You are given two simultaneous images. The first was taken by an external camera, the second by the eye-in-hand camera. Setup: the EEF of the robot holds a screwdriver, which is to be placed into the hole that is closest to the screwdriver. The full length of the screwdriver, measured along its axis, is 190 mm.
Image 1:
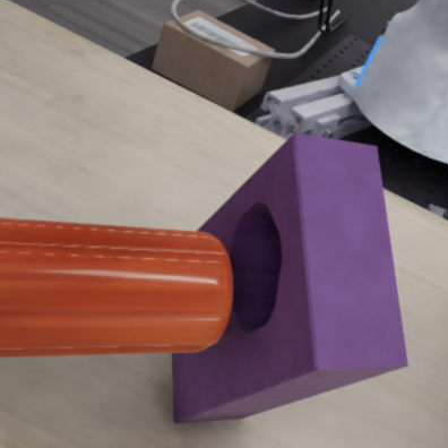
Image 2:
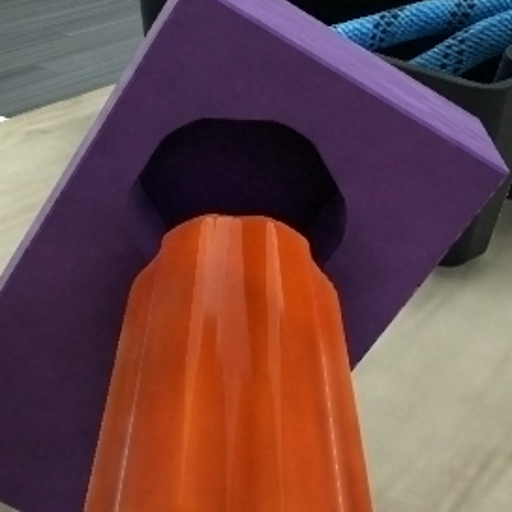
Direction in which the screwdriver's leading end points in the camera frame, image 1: [0.84, 0.08, 0.54]
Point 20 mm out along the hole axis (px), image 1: [173, 263]
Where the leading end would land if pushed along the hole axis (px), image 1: [242, 292]
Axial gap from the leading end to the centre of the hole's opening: 7 mm
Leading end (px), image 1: [217, 292]
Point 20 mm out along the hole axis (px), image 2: [232, 283]
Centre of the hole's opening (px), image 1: [252, 267]

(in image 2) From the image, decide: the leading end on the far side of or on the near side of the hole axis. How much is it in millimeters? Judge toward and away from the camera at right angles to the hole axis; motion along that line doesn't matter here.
Far side, 9 mm
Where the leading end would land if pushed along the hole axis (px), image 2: [234, 268]
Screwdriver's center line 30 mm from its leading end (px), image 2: [230, 417]
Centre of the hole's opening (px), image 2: [235, 216]
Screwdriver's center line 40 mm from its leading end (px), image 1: [42, 287]
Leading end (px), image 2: [233, 290]

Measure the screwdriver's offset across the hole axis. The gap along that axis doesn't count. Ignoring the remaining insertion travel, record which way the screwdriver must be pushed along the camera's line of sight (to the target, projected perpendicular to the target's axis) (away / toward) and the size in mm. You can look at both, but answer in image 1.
Toward, 6 mm

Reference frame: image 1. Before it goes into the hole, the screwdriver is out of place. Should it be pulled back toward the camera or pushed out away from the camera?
Pulled back
